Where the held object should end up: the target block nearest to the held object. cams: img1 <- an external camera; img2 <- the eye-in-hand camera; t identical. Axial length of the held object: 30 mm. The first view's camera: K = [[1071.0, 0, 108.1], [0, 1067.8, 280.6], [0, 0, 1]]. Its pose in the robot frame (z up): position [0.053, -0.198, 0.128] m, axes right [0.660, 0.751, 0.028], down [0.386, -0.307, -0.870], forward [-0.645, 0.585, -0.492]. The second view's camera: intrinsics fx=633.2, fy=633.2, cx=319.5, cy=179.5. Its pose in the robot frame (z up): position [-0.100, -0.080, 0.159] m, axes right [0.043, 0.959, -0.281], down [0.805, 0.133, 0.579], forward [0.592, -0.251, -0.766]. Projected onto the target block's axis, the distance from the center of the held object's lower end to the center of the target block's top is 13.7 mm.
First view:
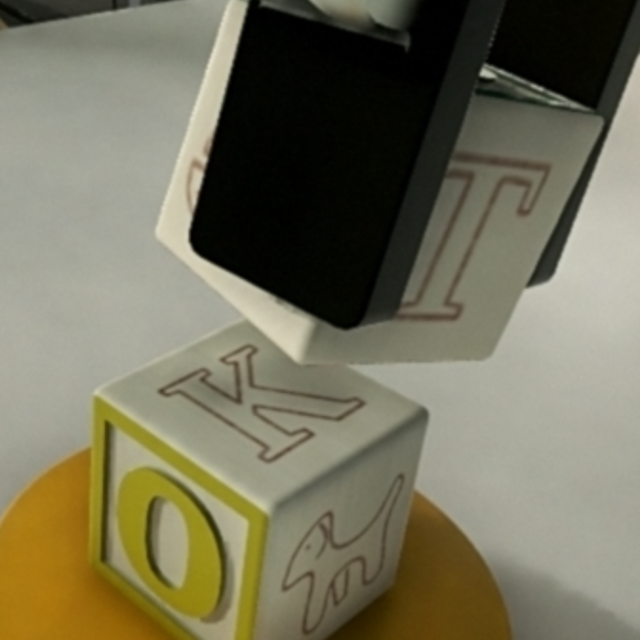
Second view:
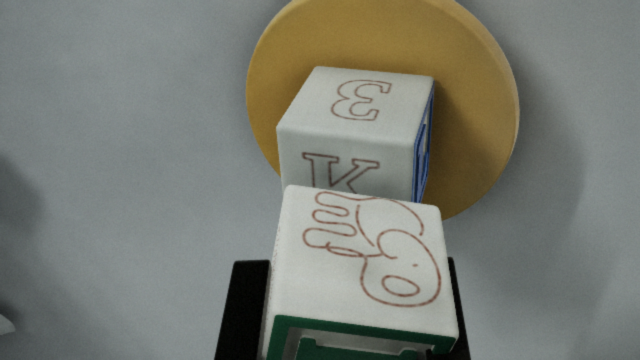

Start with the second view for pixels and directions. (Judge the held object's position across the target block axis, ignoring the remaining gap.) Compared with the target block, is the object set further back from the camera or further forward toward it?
Further back
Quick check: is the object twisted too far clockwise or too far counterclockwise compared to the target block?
clockwise
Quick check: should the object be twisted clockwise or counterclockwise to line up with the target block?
counterclockwise
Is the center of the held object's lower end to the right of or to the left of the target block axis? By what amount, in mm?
Right, 5 mm
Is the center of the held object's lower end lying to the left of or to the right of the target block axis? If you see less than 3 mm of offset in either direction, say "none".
Right
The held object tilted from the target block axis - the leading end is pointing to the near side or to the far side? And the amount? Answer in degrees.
Near side, 1°
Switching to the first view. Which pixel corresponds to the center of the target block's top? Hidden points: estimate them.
[261, 397]
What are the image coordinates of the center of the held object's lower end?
[316, 299]
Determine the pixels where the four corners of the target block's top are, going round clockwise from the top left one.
[88, 387], [252, 308], [436, 407], [272, 515]
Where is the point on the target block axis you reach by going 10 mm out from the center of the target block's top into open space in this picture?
[269, 328]
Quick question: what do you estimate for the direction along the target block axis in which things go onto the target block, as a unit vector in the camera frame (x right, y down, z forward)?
[-0.03, 0.87, 0.49]
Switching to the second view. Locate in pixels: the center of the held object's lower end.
[348, 244]
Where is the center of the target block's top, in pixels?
[343, 191]
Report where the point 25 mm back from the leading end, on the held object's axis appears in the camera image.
[348, 349]
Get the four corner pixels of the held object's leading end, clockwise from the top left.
[286, 180], [441, 203], [401, 298], [267, 280]
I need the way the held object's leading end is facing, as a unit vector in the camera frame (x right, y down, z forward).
[0.03, -0.66, 0.75]
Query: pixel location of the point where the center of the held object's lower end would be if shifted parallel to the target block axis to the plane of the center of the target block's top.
[363, 204]
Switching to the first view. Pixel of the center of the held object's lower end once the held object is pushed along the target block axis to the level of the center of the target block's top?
[303, 394]
